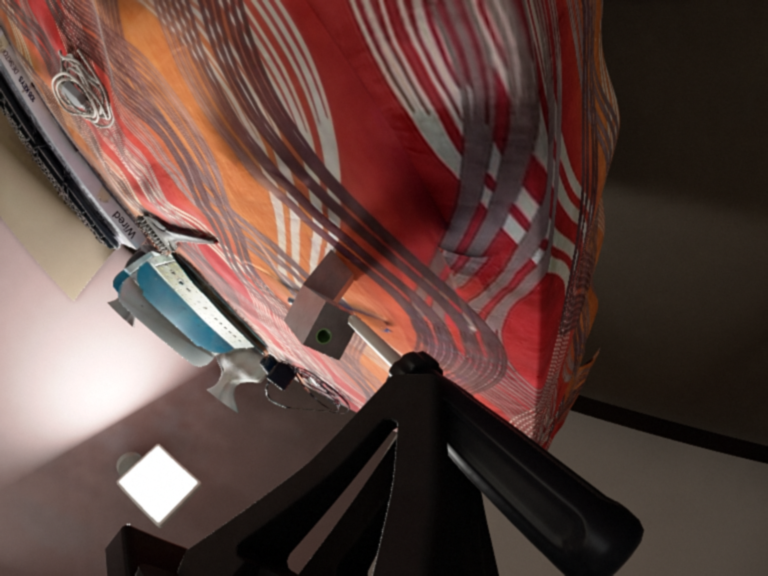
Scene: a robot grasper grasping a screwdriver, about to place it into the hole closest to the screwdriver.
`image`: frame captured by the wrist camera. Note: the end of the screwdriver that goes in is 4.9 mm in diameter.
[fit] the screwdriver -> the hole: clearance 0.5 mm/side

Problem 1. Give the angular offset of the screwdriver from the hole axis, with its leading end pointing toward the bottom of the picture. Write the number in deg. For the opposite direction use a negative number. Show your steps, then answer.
Leading end at (350, 316)
50 mm back along its center line: (416, 381)
If it were straight, that would be at (414, 361)
The difference has a component of 22.2 px toward the bottom of the picture
At about 3.09 px/mm, that's 22.2 / 3.09 = 7.2 mm
Its rear end leans asin(7.2 / 50) = 8° that way, so its leading end points toward the top of the picture
=> -8

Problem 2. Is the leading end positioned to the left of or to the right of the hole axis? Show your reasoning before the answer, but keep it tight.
Leading end at (350, 316), hole at (323, 336)
Gap along the axis ≈ 12.5 mm
Pushed straight in, it lands at (339, 309)
Its miss has a component of 16.7 px to the right
Scale that way ≈ 2.21 px/mm
Offset = 16.7 / 2.21 = 7.6 mm
=> right

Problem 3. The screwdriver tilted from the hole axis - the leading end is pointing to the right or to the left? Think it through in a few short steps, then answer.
Leading end at (350, 316)
50 mm back along its center line: (416, 381)
If it were straight, that would be at (414, 361)
The difference has a component of 4.0 px to the right
At about 3.01 px/mm, that's 4.0 / 3.01 = 1.3 mm
Its rear end leans asin(1.3 / 50) = 1° that way, so its leading end points to the left
=> left

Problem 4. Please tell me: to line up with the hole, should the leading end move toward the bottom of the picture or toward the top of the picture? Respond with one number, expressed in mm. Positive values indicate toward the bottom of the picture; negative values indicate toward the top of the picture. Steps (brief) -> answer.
Leading end at (350, 316), hole at (323, 336)
Gap along the axis ≈ 12.5 mm
Pushed straight in, it lands at (339, 309)
Its miss has a component of 24.7 px toward the top of the picture
Scale that way ≈ 2.21 px/mm
Offset = 24.7 / 2.21 = 11.2 mm
=> 11.2

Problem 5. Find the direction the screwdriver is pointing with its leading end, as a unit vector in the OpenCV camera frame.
[-0.47, -0.32, 0.82]
